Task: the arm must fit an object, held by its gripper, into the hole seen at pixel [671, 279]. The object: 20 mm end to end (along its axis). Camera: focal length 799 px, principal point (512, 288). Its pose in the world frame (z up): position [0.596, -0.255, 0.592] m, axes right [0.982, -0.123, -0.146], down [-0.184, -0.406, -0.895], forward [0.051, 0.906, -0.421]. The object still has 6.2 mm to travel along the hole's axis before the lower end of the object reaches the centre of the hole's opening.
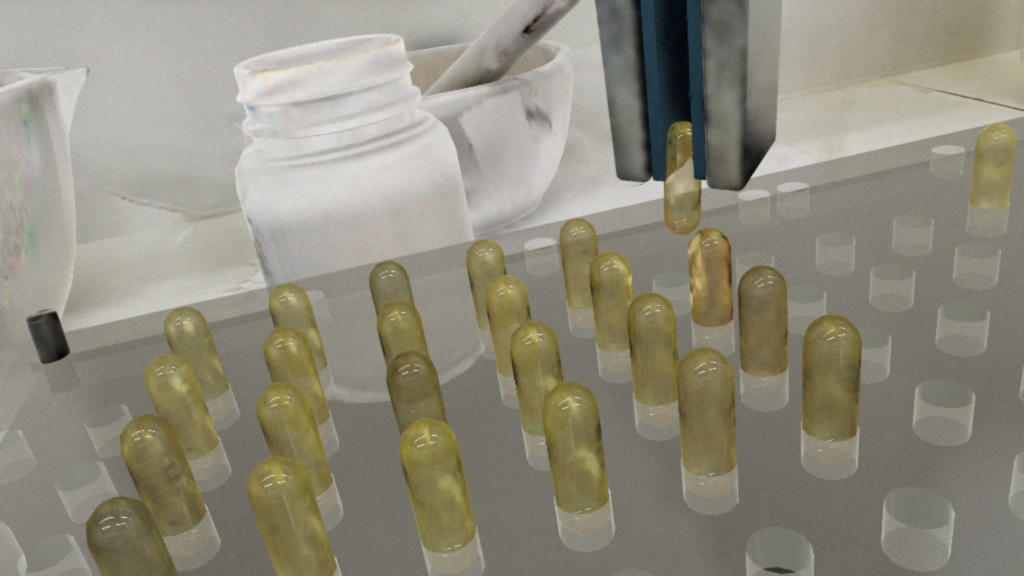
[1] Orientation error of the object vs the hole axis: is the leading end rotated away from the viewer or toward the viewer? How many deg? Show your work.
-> If it were straight, the object would be seen about 68° from end-on
It's seen about 67° from end-on
Its tail end leans 68 - 67 = 1° toward the viewer, so its leading end points away from the viewer
Answer: away, 1 deg
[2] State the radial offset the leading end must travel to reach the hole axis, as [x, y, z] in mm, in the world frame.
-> [-3.5, -4.1, 0.0]
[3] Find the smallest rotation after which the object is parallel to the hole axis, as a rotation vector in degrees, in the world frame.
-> [-1, -3, 0]
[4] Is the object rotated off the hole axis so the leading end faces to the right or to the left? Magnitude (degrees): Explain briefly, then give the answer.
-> Leading end at (682, 233)
10 mm back along its center line: (682, 177)
If it were straight, that would be at (678, 178)
The difference has a component of 3.8 px to the right
At about 6.17 px/mm, that's 3.8 / 6.17 = 0.6 mm
Its tail end leans asin(0.6 / 10) = 3° that way, so its leading end points to the left
Answer: left, 3 deg
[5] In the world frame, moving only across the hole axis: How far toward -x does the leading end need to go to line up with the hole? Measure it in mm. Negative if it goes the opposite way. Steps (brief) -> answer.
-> Move to the right ≈ -2.2 mm, along [0.96, -0.28, 0.00]
Move away from the viewer ≈ -4.9 mm, along [0.28, 0.96, 0.00]
x: -2.2 × 0.96 + -4.9 × 0.28 = -3.5 mm
Answer: 3.5
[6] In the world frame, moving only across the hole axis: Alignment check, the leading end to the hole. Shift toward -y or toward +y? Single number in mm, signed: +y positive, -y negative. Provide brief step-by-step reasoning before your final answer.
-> Move to the right ≈ -2.2 mm, along [0.96, -0.28, 0.00]
Move away from the viewer ≈ -4.9 mm, along [0.28, 0.96, 0.00]
y: -2.2 × -0.28 + -4.9 × 0.96 = -4.1 mm
Answer: -4.1
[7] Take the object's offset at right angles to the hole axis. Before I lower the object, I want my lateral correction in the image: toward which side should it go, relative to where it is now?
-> The left.
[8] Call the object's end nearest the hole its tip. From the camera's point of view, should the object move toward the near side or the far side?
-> Toward the near side.
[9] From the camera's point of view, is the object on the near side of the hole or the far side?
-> The far side.
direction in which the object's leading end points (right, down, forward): [0.09, 0.90, 0.44]
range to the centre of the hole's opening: 13.8 cm
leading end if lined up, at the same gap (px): (669, 246)
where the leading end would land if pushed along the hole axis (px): (684, 266)
